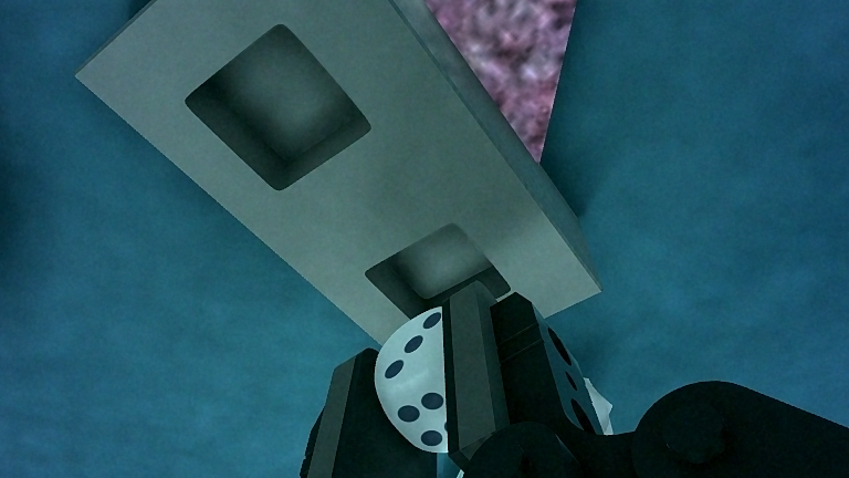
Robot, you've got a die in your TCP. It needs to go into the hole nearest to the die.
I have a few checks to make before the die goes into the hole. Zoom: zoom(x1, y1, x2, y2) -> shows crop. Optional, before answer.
zoom(210, 148, 540, 478)
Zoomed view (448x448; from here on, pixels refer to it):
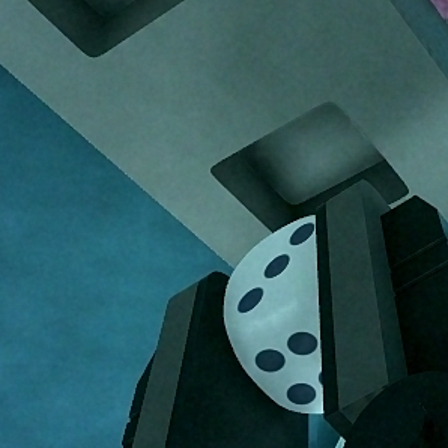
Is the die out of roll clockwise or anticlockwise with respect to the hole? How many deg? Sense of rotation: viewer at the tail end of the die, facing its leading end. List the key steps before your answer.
Across its leading end, its midline runs from (262, 299) to (367, 238)
Matched to the hole, that would run from (263, 299) to (367, 238)
So it's rolled about 1° clockwise
=> 1 degree clockwise
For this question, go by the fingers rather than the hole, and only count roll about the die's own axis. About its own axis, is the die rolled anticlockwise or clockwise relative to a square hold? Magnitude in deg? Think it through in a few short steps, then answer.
Across its leading end, its midline runs from (262, 299) to (367, 238)
Square in the fingers, that would run from (263, 300) to (366, 238)
So it's rolled about 1° clockwise
=> 1 degree clockwise
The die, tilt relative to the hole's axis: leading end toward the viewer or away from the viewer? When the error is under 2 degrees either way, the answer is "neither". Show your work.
If it were straight, the die would be seen about 49° from end-on
It's seen about 37° from end-on
Its tail end leans 49 - 37 = 12° toward the viewer, so its leading end points away from the viewer
=> Away
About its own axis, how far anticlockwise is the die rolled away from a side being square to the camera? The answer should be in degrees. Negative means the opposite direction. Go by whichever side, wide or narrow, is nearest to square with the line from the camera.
31
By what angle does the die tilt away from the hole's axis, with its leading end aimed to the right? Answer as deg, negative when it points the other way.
-1
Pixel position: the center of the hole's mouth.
(311, 181)
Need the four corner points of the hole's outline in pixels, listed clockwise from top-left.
(205, 169), (332, 97), (414, 192), (293, 252)
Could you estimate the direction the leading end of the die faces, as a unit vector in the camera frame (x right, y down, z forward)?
[-0.01, -0.44, 0.90]
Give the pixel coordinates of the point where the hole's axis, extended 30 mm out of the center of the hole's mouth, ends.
(319, 340)
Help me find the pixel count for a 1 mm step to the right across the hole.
6.4
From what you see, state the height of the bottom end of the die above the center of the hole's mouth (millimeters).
18.4
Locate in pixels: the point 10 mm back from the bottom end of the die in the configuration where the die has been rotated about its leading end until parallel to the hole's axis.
(316, 328)
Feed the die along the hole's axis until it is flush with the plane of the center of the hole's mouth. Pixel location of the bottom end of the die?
(309, 179)
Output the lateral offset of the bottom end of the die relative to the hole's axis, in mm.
0.4
